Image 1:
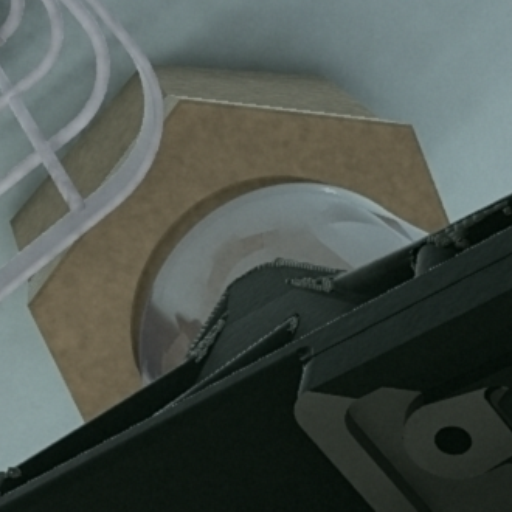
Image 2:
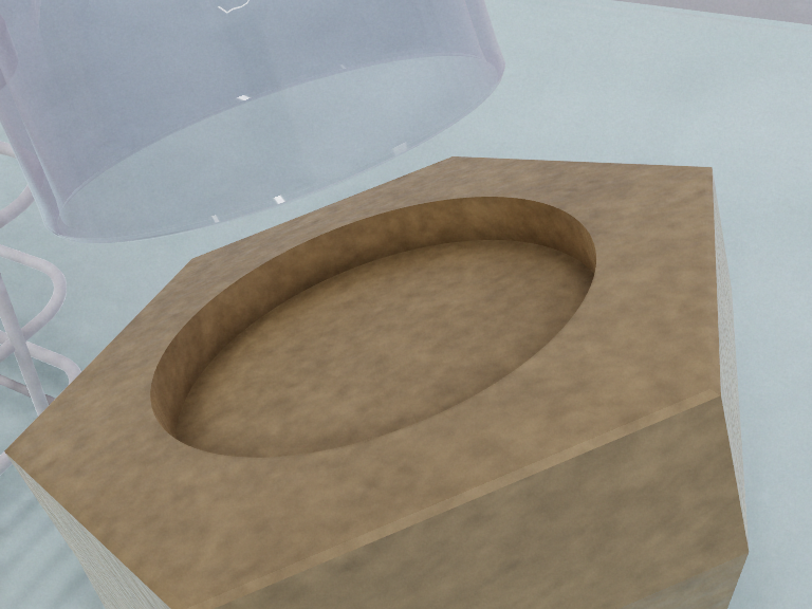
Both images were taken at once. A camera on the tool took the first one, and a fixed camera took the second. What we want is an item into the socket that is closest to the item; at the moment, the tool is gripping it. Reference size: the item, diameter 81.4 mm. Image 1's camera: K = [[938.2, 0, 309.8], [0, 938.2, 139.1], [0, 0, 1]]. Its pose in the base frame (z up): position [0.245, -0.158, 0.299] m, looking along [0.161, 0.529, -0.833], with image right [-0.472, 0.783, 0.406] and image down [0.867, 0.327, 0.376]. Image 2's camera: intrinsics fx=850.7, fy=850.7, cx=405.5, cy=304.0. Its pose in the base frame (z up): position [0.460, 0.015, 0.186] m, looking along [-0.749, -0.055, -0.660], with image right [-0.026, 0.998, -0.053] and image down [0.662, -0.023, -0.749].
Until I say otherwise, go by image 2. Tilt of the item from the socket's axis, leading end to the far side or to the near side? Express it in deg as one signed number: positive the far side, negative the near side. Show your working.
Leading end at [278, 137]
20 mm back along its center line: [234, 22]
If it were straight, that would be at [231, 23]
The difference has a component of 0.2 px to the far side
At about 0.67 px/mm, that's 0.2 / 0.67 = 0.3 mm
Its tail end leans asin(0.3 / 20) = 1° that way, so its leading end points to the near side
=> -1
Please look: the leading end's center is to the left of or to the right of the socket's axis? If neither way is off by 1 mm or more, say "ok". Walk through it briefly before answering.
Leading end at [278, 137], socket at [366, 302]
Gap along the axis ≈ 33.8 mm
Pushed straight in, it lands at [344, 301]
Its miss has a component of 20.3 px left
Scale that way ≈ 5.3 px/mm
Offset = 20.3 / 5.3 = 3.8 mm
=> Left
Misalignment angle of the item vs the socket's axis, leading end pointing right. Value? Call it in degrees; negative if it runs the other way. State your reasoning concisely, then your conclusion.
Leading end at [278, 137]
20 mm back along its center line: [234, 22]
If it were straight, that would be at [231, 23]
The difference has a component of 2.9 px right
At about 6.16 px/mm, that's 2.9 / 6.16 = 0.5 mm
Its tail end leans asin(0.5 / 20) = 1° that way, so its leading end points left
=> -1
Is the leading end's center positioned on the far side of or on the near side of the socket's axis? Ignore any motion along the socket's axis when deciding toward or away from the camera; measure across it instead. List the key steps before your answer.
Image 2: leading end at [278, 137], socket at [366, 302]
Image 1: leading end at [294, 336], socket at [276, 318]
Let g be the gap along the axis, d the offset away from image 2's camera, and s the offset to the right in image 2
s ≈ -3.8 mm
In image 2 it looks 32.2 mm out along the axis: 0.9 g + 0.43 d + 0.01 s = 32.2
In image 1 it looks 6.9 mm out along the axis: 0.36 g - 0.63 d + 0.69 s = 6.9
Solving: g = 33.8 mm, d = 4.2 mm
=> Far side
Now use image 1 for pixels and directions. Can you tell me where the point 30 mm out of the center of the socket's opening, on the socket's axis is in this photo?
[303, 348]
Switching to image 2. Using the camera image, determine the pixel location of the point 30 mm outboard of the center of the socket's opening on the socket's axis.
[309, 155]
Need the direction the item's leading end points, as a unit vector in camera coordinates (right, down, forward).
[0.29, 0.85, 0.43]
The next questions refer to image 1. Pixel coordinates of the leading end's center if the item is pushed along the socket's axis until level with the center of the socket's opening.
[265, 304]
